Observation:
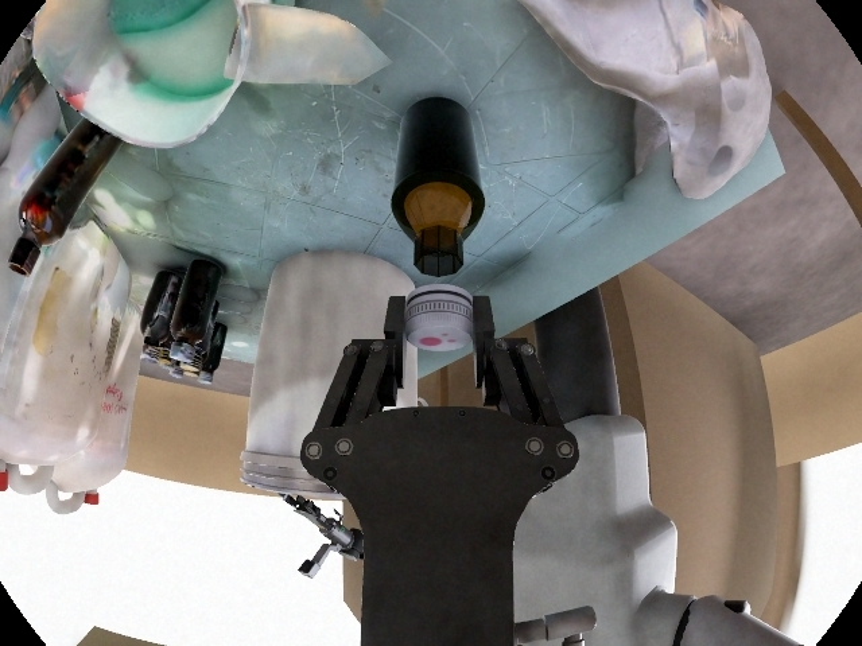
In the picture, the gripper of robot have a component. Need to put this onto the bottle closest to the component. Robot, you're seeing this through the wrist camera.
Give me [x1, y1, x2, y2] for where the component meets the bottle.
[380, 220, 540, 380]
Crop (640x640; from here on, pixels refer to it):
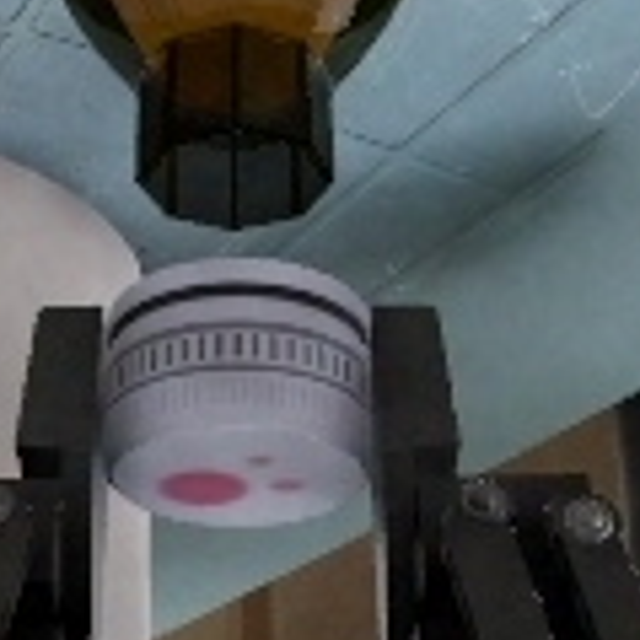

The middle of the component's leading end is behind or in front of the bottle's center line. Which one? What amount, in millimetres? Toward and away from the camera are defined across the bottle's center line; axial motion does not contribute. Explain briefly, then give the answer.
Leading end at (238, 327), bottle at (235, 179)
Gap along the axis ≈ 20.5 mm
Pushed straight on, it lands at (236, 172)
Its miss has a component of 7.6 px toward the viewer
Scale that way ≈ 4.59 px/mm
Offset = 7.6 / 4.59 = 1.7 mm
Answer: 1.7 mm in front

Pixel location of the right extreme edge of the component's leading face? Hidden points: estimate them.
(369, 327)

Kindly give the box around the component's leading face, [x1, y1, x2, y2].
[106, 257, 369, 386]

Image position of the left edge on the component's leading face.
(107, 327)

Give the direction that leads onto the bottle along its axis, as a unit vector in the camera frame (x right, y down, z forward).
[0.00, -0.92, 0.39]

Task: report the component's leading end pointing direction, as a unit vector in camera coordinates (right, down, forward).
[0.01, -0.90, 0.43]
